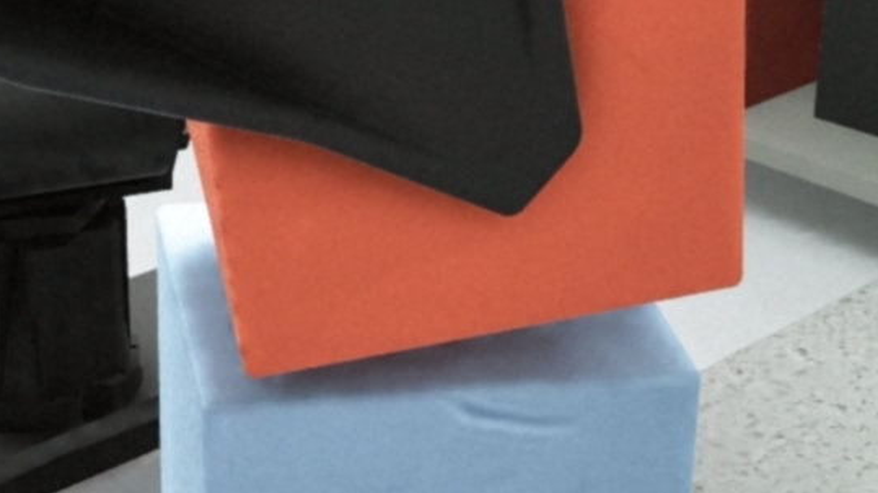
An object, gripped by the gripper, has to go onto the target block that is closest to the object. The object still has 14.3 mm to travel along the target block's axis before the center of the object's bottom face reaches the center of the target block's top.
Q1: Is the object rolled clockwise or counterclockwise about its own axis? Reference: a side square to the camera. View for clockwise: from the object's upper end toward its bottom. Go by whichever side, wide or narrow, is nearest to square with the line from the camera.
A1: Counterclockwise
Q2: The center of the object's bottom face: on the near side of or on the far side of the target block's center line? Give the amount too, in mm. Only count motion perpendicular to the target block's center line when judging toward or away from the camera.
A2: Near side, 4.3 mm
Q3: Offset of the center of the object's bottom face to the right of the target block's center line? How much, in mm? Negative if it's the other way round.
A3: +3.7
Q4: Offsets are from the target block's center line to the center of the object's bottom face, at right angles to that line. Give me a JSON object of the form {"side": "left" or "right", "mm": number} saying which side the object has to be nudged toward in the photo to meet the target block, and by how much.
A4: {"side": "left", "mm": 3.7}
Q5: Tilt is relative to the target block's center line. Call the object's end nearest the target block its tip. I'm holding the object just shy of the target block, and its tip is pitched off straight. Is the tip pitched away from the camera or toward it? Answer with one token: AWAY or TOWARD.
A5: AWAY
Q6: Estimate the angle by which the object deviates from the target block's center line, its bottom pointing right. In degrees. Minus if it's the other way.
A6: +5
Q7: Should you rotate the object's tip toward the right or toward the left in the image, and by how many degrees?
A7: Toward the left, 5°
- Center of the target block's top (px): (411,280)
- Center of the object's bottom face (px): (445,187)
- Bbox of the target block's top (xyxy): [153, 177, 706, 405]
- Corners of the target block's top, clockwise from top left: (153,201), (583,177), (706,372), (202,405)
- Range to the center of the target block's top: 30.9 cm
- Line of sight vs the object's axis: 52°
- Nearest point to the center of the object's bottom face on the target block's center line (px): (413,172)
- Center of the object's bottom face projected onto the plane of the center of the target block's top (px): (441,297)
